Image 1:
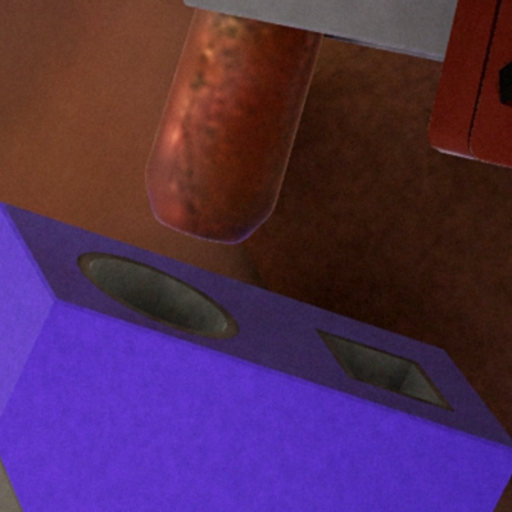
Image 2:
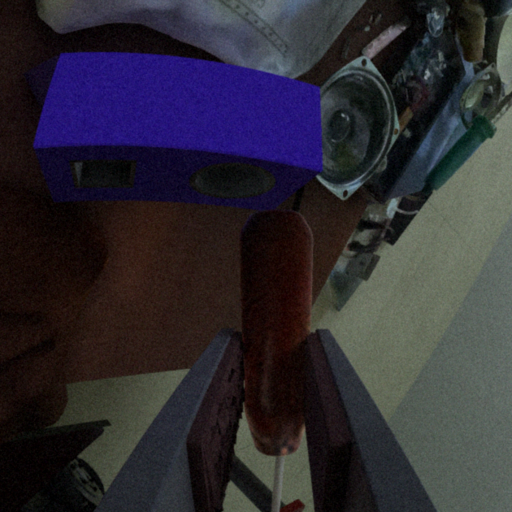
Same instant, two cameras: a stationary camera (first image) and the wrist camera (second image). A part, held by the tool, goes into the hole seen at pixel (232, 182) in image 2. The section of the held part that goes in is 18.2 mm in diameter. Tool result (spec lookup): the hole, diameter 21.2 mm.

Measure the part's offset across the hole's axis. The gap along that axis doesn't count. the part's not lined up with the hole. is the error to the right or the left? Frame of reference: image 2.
to the right
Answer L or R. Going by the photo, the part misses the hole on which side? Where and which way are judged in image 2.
R
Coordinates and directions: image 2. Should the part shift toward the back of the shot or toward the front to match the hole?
Toward the back
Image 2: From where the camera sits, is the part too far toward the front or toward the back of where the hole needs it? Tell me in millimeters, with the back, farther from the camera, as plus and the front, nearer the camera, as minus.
-14.8 mm
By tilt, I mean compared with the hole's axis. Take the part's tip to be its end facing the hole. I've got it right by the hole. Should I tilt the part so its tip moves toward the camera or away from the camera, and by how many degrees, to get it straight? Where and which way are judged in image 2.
Tip away from the camera, 12°
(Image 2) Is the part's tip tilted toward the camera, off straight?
Yes.
